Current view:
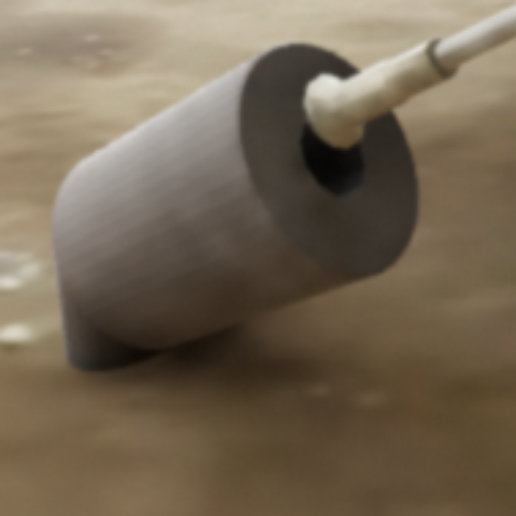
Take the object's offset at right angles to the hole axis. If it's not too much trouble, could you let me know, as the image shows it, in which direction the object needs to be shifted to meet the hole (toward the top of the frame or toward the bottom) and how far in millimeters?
Toward the bottom of the frame, 4.6 mm
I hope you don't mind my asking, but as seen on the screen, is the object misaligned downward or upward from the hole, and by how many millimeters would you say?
Upward, 4.6 mm
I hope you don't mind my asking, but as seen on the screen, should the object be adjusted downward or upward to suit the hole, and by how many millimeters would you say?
Downward, 4.6 mm
